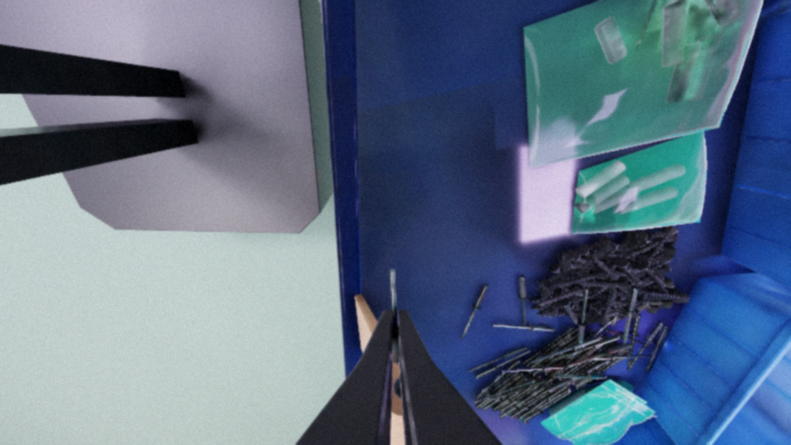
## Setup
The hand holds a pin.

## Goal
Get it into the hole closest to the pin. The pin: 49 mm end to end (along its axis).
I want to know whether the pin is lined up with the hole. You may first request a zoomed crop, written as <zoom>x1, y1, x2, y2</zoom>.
<zoom>340, 320, 460, 440</zoom>
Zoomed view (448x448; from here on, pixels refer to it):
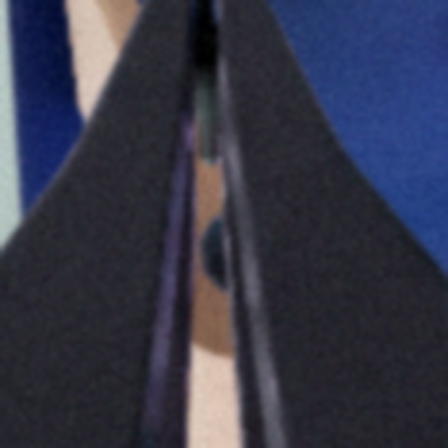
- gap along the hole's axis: 11.1 mm
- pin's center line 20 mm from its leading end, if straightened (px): (207, 32)
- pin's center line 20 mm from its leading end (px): (206, 30)
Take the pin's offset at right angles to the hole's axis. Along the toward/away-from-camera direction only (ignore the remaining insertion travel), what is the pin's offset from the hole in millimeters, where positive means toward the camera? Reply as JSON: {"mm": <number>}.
{"mm": -3.7}
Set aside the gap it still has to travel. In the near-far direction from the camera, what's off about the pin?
It's too far from the camera.
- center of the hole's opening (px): (242, 250)
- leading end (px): (212, 158)
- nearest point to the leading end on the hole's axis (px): (240, 187)
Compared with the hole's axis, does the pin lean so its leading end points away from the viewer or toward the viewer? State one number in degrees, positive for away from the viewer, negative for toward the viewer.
0
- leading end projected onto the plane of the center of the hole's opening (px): (215, 220)
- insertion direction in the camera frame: [0.03, 0.91, 0.42]
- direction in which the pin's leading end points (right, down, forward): [0.04, 0.91, 0.42]
